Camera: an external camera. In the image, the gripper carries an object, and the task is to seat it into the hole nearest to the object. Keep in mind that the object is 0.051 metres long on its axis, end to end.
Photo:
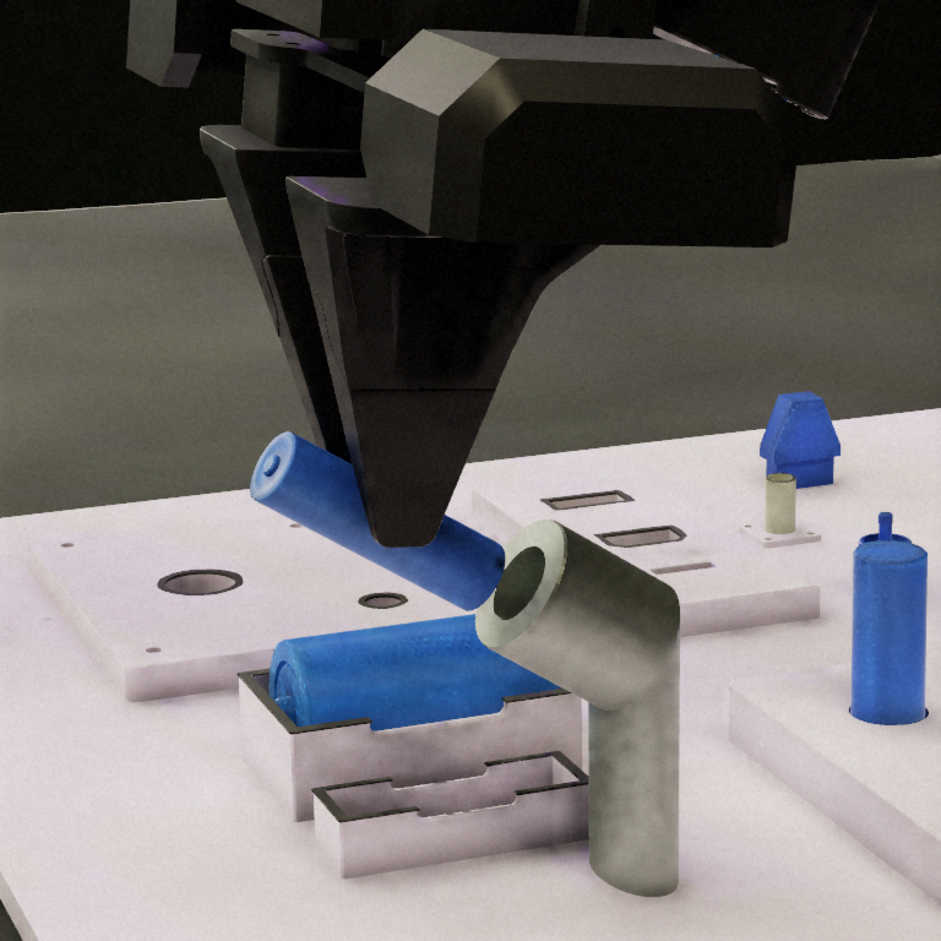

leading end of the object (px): [484, 578]
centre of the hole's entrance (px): [519, 583]
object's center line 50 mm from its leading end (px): [272, 466]
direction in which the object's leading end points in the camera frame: [0.78, 0.43, 0.45]
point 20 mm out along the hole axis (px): [436, 537]
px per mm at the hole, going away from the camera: 2.4
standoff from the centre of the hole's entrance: 6.1 mm
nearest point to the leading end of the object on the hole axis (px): [494, 569]
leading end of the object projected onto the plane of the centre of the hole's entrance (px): [508, 591]
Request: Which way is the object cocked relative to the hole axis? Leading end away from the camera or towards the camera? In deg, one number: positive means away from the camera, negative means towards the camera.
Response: 1
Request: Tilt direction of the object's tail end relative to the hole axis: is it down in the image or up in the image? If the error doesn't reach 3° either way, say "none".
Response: none
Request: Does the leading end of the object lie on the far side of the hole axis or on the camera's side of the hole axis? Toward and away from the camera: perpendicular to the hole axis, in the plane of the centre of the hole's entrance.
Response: far side
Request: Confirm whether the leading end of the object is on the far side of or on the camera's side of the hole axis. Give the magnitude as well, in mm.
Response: far side, 1.9 mm
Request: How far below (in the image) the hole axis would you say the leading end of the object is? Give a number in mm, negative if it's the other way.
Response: 2.4
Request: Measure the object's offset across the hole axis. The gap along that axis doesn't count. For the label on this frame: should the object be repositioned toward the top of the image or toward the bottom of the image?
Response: Top
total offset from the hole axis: 3.1 mm
